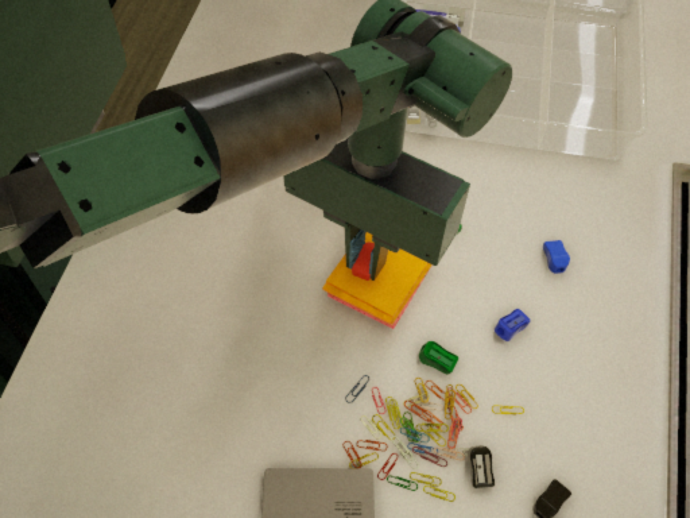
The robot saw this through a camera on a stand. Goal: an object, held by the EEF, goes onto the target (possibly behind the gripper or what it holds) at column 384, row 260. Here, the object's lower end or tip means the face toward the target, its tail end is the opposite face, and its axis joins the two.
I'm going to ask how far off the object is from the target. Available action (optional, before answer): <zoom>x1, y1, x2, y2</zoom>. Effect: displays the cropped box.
<zoom>260, 170, 510, 420</zoom>
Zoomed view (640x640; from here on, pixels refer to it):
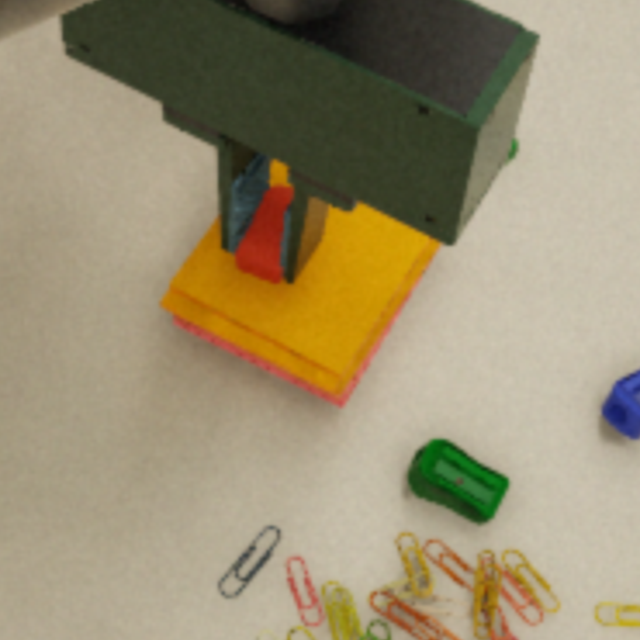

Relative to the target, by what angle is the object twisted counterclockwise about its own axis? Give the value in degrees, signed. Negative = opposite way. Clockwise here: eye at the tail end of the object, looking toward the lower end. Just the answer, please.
5.6

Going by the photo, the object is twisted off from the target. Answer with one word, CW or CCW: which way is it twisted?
CCW

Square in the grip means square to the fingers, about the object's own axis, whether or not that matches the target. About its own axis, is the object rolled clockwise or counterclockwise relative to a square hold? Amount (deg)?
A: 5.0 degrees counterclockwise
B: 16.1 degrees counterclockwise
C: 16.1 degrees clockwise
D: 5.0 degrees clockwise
A

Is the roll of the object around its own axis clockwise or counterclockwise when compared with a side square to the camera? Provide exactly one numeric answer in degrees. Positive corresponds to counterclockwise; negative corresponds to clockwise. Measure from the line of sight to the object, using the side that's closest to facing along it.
-25.8

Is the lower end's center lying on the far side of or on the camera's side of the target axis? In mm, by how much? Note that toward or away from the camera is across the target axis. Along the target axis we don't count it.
7 mm to the camera's side

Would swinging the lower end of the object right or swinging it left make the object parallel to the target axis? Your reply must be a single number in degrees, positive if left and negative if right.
1.9
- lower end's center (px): (275, 241)
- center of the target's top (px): (319, 232)
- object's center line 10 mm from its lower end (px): (275, 228)
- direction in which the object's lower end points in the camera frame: [0.04, 0.48, 0.88]
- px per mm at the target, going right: 2.6

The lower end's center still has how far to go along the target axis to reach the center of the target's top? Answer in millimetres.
Can't tell exactly from this far: roughly 0 to 28 mm. A closer look would settle it.
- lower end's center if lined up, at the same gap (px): (320, 227)
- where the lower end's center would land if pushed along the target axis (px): (275, 245)
